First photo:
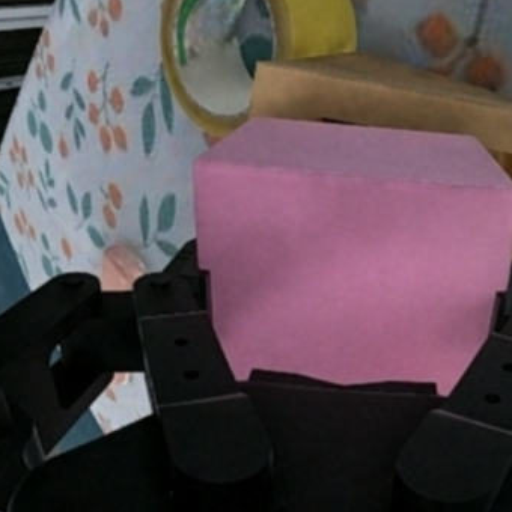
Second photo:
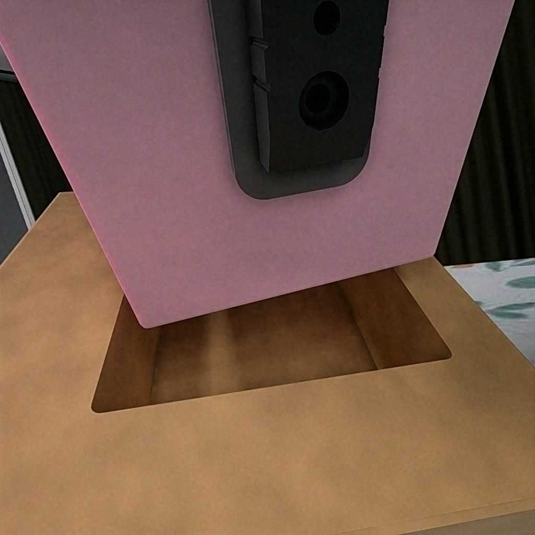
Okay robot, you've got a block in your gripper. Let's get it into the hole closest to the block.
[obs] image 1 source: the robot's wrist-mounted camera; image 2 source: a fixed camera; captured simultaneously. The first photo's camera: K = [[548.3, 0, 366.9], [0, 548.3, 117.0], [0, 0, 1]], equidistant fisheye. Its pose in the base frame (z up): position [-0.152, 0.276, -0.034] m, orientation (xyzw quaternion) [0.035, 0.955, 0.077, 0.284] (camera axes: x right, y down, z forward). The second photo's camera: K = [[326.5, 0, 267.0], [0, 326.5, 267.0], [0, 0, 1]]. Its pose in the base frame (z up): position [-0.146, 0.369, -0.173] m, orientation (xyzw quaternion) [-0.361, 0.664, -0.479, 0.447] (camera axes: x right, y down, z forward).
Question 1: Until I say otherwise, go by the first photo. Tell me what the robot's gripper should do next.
Swing the block's back end 4° closer to the camera, pivoting on its leading end. Turn it 6° clockwise, as seen from its back end. Move the block 15.4 mm right and 7.1 mm farther from the camera. Then slide it straight in.
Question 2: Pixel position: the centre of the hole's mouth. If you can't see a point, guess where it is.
(405, 238)
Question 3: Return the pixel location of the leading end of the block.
(358, 228)
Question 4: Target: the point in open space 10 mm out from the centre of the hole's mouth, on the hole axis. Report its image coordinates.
(407, 248)
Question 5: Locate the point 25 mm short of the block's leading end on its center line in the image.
(355, 261)
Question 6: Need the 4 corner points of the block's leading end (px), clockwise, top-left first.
(253, 115), (480, 134), (452, 325), (249, 307)
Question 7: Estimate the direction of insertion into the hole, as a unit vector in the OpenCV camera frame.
[0.00, -0.11, 0.99]
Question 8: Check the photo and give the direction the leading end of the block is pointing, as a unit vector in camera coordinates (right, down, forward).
[0.02, -0.18, 0.98]
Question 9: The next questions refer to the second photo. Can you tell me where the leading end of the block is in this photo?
(264, 217)
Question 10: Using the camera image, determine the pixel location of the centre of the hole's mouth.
(262, 267)
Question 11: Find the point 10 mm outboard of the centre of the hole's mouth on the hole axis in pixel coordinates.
(262, 237)
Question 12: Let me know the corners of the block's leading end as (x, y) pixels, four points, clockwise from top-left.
(152, 189), (326, 159), (441, 262), (141, 332)
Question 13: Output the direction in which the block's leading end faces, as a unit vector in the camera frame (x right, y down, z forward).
[0.08, 0.78, 0.62]
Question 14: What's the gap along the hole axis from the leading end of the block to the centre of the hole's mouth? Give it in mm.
6.1 mm
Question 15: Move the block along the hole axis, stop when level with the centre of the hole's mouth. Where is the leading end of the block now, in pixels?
(264, 234)
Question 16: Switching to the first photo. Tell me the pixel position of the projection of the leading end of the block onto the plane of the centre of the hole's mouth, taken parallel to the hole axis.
(358, 223)
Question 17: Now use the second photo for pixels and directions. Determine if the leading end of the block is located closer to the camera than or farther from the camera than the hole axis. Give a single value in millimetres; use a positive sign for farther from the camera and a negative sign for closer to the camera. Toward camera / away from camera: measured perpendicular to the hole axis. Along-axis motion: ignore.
+17.0
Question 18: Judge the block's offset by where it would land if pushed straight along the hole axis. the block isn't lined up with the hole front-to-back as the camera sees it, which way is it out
back, away from the camera
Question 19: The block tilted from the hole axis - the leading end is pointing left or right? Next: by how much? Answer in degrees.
5° right
